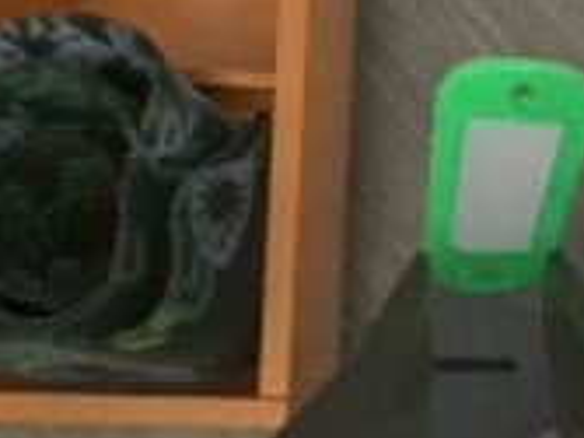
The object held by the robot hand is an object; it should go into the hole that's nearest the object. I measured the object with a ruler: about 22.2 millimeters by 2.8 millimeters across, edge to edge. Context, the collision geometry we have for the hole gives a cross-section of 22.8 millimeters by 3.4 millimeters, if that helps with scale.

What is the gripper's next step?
Shift the object 1 mm left and 3 mm towards the camera. Then slide it straight in.
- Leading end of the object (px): x=481, y=287
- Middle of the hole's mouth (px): x=464, y=365
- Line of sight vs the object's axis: 35°
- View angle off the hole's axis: 27°
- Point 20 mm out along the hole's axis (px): x=472, y=318
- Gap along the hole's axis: 26 mm
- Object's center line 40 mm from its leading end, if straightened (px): x=511, y=127
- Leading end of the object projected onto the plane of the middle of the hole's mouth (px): x=469, y=353
